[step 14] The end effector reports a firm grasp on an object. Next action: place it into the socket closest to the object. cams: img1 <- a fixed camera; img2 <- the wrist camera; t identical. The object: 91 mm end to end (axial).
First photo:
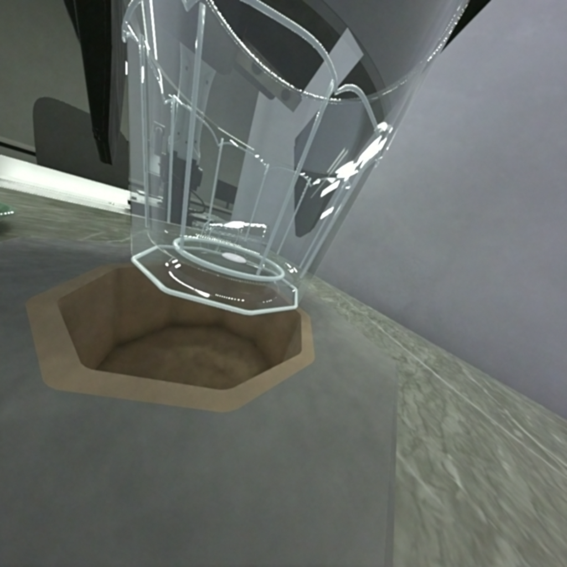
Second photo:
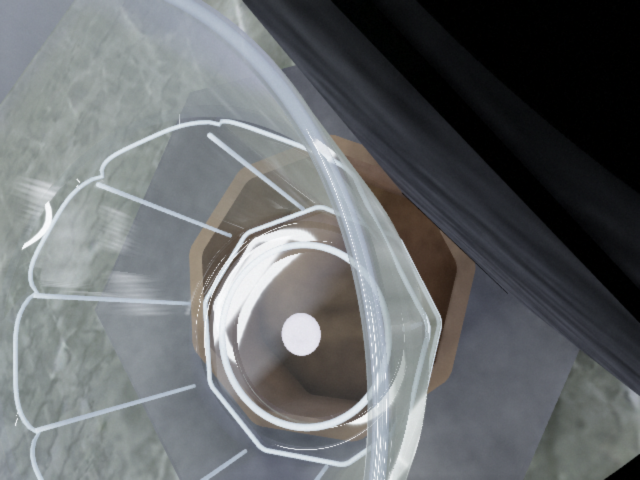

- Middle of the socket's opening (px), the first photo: (212, 300)
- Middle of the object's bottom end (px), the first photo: (229, 275)
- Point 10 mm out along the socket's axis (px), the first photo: (218, 275)
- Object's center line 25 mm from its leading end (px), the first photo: (246, 216)
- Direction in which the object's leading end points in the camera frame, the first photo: [-0.34, 0.90, 0.27]
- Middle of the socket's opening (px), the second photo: (317, 282)
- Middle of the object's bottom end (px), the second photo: (313, 332)
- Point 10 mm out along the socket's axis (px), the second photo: (303, 279)
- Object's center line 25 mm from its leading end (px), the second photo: (268, 338)
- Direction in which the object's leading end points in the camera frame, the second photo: [0.35, 0.11, 0.93]
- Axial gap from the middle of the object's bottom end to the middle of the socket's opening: 6.4 mm
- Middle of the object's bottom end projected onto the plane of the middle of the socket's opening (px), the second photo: (321, 332)
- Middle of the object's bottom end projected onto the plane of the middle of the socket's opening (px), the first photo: (226, 288)
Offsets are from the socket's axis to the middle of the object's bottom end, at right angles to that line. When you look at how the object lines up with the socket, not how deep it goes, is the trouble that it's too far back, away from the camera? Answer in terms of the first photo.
Yes
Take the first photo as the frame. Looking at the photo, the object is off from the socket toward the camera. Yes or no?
No
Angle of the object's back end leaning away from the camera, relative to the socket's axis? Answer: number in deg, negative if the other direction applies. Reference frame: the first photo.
1
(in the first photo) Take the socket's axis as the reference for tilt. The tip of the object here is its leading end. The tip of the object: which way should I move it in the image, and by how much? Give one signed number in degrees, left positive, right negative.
-2°
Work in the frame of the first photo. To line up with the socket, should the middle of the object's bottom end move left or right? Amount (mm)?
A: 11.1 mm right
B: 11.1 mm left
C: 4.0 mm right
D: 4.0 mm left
D
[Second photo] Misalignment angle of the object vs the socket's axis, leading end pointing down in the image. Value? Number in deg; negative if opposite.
-2
